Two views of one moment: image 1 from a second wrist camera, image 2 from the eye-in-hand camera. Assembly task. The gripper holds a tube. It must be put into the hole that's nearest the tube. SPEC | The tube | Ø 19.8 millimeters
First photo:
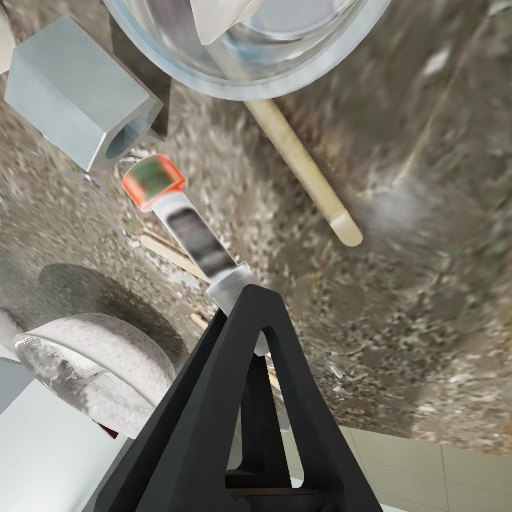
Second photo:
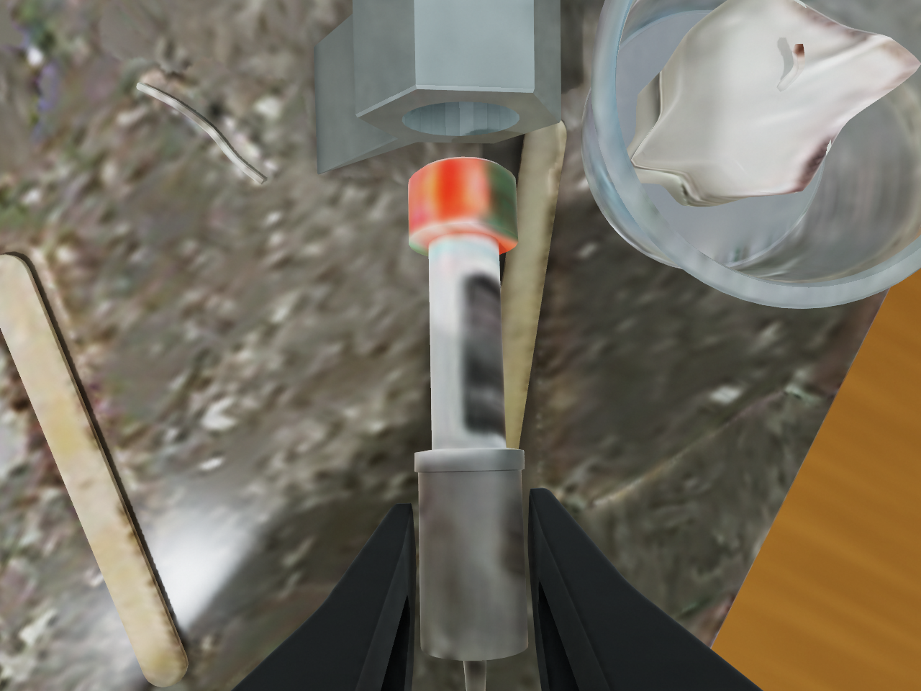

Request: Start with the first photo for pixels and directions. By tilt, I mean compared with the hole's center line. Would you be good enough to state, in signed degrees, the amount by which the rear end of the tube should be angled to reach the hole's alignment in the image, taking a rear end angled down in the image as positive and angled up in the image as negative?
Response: -10°
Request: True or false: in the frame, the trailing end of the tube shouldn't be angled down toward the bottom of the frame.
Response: True
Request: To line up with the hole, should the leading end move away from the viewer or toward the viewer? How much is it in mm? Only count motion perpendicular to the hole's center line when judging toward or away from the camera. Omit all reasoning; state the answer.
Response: away, 3.9 mm
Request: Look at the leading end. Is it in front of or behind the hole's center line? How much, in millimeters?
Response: in front, 3.9 mm
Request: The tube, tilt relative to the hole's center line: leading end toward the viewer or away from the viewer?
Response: away
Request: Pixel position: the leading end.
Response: (143, 168)
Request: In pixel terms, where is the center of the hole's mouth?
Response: (127, 136)
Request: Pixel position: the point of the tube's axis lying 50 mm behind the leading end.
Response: (225, 275)
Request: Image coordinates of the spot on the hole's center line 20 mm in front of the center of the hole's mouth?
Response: (169, 175)
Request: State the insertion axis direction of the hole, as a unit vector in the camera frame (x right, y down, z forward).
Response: [-0.71, -0.66, -0.22]
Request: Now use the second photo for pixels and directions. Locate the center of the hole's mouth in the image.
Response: (460, 120)
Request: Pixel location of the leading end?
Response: (461, 177)
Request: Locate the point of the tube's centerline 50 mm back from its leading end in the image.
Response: (469, 450)
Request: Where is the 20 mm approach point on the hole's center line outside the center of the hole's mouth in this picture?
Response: (462, 224)
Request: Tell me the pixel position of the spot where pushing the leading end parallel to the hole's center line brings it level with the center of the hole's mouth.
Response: (460, 110)
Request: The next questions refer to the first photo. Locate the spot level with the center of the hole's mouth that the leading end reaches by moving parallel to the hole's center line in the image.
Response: (116, 144)
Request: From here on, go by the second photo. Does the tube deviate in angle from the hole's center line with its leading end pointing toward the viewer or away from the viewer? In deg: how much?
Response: away, 14°
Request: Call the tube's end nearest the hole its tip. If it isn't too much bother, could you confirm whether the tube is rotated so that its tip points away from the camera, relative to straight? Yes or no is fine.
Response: Yes
